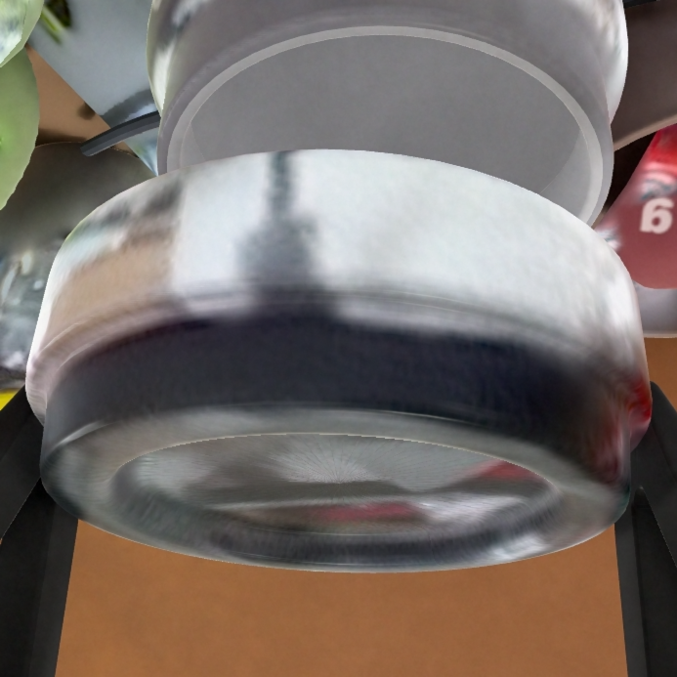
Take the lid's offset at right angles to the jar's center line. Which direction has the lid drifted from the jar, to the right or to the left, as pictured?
It has drifted to the left.
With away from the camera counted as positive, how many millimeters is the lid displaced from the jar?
-9 mm
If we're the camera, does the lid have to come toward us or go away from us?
away from us
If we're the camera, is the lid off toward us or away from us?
toward us
